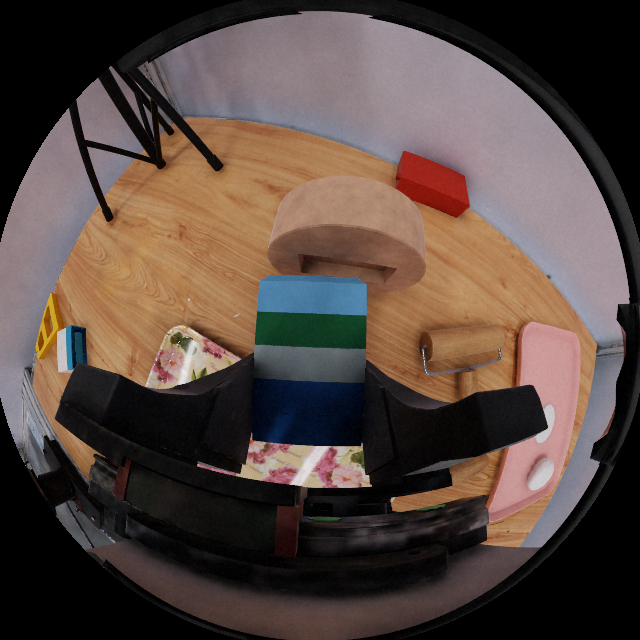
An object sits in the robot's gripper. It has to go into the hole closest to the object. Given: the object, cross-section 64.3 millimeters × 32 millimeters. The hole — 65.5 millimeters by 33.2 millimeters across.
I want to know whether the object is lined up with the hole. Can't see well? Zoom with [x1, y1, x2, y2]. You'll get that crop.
[160, 100, 510, 450]
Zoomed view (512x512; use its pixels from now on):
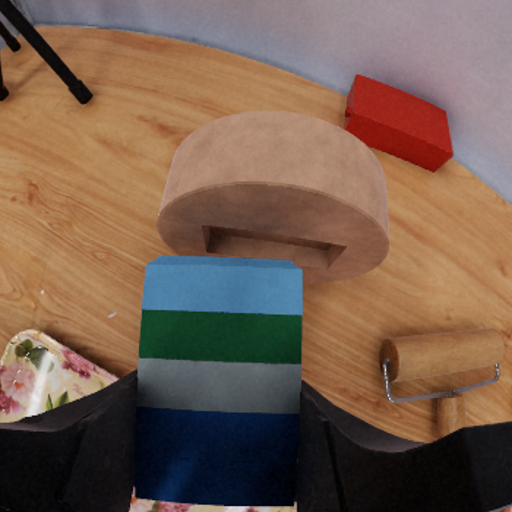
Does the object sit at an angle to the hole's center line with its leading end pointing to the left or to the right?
left
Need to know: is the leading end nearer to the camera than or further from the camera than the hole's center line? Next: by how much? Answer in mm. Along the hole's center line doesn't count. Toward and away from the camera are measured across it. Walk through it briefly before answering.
Leading end at (224, 267), hole at (271, 248)
Gap along the axis ≈ 14.7 mm
Pushed straight in, it lands at (229, 237)
Its miss has a component of 5.2 px nearer to the camera
Scale that way ≈ 0.84 px/mm
Offset = 5.2 / 0.84 = 6.2 mm
Answer: 6.2 mm nearer
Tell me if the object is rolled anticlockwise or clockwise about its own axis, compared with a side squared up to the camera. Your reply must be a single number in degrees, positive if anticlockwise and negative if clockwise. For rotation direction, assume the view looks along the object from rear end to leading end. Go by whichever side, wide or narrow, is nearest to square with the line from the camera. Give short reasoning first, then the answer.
Across its leading end, its midline runs from (160, 265) to (290, 270)
Square to the camera, that would run from (159, 264) to (289, 270)
So it's rolled about 2° anticlockwise
Answer: 2
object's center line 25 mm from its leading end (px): (222, 321)
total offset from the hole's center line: 21.4 mm
